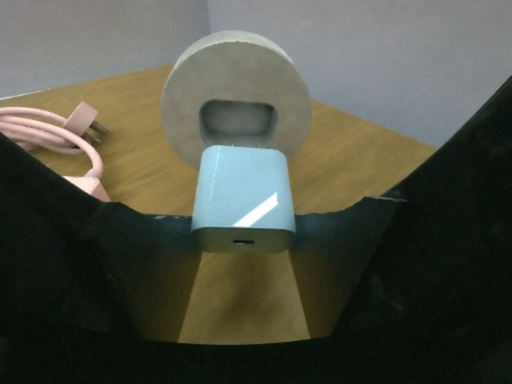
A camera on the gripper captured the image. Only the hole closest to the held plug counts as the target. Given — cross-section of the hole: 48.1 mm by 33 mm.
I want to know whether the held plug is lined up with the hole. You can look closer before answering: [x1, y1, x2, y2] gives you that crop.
[130, 60, 380, 310]
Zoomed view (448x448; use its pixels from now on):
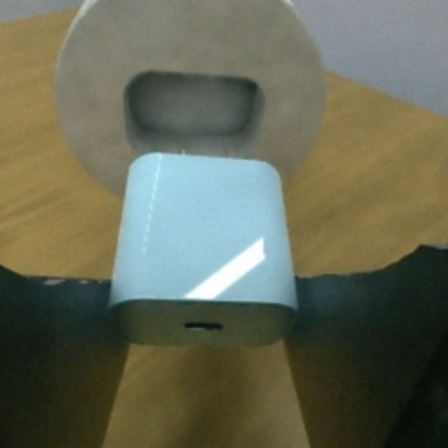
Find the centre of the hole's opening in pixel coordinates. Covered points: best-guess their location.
(194, 120)
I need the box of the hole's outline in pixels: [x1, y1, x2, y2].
[123, 70, 265, 161]
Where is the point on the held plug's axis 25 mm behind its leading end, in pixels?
(204, 214)
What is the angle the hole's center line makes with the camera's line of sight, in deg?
29
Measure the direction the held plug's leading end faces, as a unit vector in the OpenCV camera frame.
[-0.03, -0.82, 0.57]
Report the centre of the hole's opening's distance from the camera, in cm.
14.7 cm
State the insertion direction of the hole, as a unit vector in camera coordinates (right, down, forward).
[-0.09, -0.71, 0.70]
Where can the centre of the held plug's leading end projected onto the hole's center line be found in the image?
(197, 151)
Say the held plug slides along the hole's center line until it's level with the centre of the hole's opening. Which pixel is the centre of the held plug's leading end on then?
(201, 121)
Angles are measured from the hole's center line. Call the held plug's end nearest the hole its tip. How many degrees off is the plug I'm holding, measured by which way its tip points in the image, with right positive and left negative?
4°
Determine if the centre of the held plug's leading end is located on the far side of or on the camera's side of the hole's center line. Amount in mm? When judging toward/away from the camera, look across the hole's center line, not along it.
0.6 mm to the far side
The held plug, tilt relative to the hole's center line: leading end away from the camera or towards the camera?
towards
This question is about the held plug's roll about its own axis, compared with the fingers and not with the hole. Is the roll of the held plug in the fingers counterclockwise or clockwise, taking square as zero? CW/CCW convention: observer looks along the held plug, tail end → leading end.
clockwise
